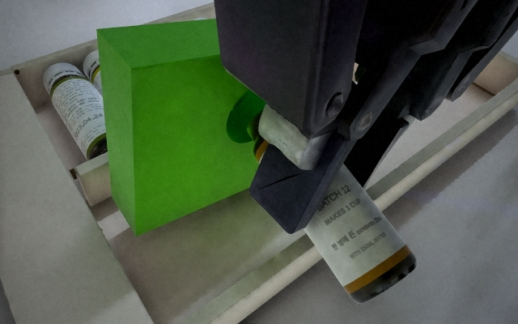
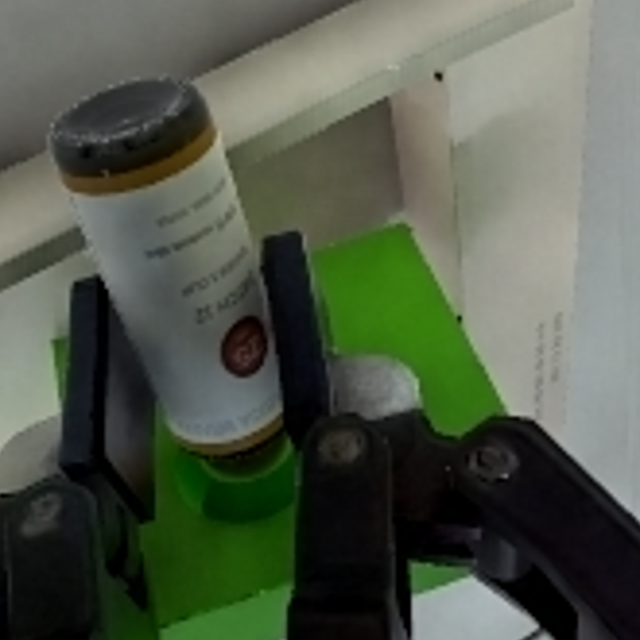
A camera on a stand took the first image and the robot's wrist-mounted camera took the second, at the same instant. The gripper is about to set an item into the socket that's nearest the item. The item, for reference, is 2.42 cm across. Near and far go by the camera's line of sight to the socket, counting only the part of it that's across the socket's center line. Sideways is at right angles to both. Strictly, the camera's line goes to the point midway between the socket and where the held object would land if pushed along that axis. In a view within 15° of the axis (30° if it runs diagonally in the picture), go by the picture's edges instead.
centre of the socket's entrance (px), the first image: (256, 113)
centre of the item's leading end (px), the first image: (267, 119)
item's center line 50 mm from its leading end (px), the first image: (348, 230)
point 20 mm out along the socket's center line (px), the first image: (289, 143)
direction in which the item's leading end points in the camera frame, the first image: [-0.53, -0.78, 0.34]
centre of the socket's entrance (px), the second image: (246, 455)
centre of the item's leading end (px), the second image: (247, 445)
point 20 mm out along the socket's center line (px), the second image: (221, 399)
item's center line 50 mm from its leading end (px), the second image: (165, 225)
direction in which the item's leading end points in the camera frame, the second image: [0.23, 0.78, 0.59]
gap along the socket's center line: 0.74 cm
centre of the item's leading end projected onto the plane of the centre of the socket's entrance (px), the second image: (255, 465)
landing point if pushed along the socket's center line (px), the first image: (255, 108)
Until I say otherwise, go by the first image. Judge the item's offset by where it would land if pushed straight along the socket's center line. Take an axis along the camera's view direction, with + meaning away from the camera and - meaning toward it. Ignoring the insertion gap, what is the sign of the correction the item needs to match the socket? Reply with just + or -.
+
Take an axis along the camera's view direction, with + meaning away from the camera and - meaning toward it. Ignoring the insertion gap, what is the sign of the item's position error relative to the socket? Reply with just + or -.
-
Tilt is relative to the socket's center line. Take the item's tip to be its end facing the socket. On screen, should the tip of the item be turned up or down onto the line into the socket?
down
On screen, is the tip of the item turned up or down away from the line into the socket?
up
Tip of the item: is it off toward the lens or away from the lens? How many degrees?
Toward the lens, 8°
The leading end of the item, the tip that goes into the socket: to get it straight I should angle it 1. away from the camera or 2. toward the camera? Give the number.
1
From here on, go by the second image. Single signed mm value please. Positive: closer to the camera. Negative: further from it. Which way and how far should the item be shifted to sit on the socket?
-2.9
